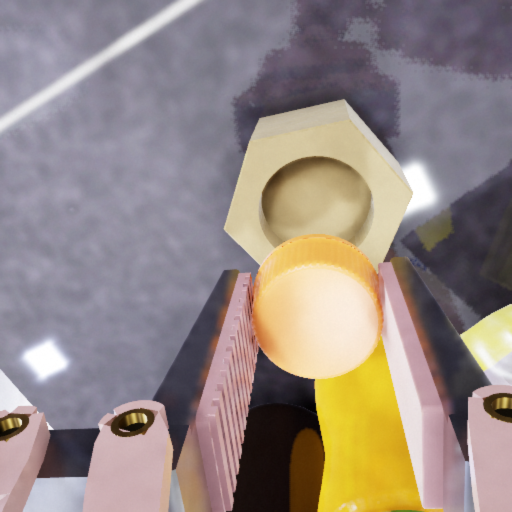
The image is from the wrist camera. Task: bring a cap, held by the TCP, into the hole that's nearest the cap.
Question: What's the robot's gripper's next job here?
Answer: Swing the cap's tail end 5 degrees away from the viewer, pivoting on its leading end. Move the cap 9 mm toward the viewer. Then guide it straight in.
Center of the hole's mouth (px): (315, 212)
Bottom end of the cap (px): (316, 293)
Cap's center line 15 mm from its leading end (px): (316, 319)
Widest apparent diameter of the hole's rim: 116 px
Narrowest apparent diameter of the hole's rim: 107 px
